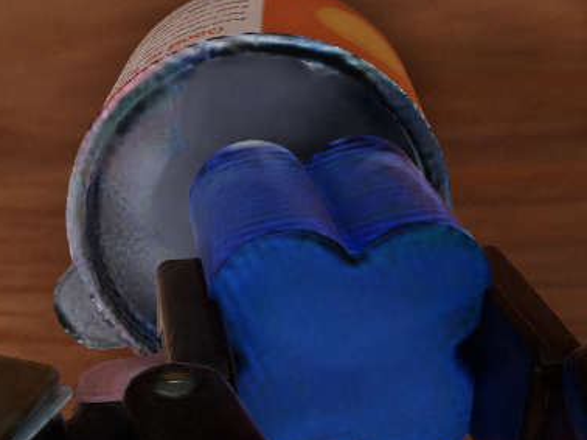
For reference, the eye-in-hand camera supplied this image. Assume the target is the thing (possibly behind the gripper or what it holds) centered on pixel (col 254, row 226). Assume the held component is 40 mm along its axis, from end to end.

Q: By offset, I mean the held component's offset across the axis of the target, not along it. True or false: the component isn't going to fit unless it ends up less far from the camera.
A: True
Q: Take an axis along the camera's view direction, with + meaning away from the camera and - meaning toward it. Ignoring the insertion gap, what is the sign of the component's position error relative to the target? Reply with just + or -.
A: +
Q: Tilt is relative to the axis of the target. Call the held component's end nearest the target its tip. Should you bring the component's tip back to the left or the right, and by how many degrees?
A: The right, 8°
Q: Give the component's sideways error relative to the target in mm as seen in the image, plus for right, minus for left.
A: +7.7 mm
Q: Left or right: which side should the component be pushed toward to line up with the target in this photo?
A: left
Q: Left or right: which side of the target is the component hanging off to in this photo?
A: right
